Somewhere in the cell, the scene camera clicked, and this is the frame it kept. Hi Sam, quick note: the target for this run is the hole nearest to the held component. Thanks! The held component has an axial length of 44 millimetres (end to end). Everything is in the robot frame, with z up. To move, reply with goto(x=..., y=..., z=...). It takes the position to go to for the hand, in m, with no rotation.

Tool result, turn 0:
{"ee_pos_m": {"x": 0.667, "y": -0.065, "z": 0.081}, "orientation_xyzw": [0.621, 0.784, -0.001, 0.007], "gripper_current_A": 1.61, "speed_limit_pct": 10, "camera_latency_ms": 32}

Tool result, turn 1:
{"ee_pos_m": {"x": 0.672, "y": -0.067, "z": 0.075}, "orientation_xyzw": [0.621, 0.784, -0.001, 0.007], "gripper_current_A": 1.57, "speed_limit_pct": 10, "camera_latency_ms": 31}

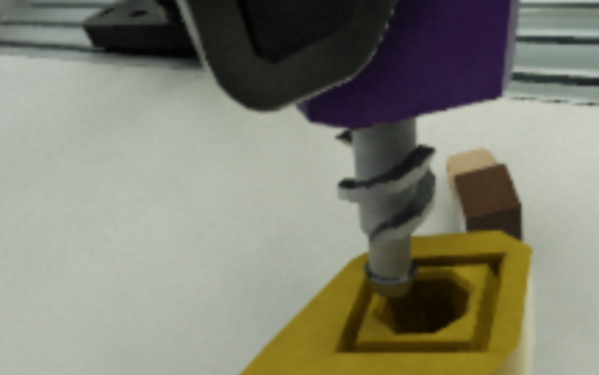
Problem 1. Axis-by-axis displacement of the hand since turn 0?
{"x": 0.005, "y": -0.002, "z": -0.006}
